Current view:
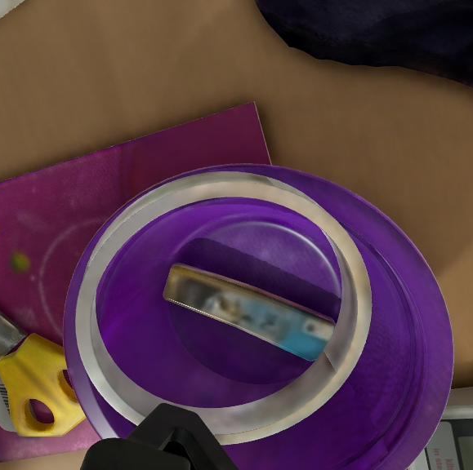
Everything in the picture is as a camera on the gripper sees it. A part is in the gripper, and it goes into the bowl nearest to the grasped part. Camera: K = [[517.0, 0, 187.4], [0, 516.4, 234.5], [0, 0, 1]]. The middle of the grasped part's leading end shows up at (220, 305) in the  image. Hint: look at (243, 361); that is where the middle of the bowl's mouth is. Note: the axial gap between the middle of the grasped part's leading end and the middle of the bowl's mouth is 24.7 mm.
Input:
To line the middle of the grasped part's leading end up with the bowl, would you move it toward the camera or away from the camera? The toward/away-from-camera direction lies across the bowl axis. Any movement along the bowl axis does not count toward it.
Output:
Away

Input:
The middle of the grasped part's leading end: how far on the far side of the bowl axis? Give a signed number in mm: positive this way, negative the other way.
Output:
-32

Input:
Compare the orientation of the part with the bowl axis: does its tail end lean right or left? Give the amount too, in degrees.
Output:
Right, 15.1°

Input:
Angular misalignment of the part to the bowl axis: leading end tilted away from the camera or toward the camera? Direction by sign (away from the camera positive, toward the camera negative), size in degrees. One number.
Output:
-1.4

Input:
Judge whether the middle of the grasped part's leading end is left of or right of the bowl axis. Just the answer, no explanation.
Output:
Left

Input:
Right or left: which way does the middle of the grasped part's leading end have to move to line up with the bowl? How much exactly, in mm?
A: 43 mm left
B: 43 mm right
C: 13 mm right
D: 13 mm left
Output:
C

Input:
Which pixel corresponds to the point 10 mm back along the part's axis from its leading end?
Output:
(224, 319)

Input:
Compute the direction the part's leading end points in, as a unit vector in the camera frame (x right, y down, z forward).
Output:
[-0.07, -0.33, 0.94]

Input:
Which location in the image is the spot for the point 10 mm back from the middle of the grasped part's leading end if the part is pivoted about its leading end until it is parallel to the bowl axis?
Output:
(216, 317)

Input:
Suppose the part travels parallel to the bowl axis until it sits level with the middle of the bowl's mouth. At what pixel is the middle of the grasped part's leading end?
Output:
(228, 281)
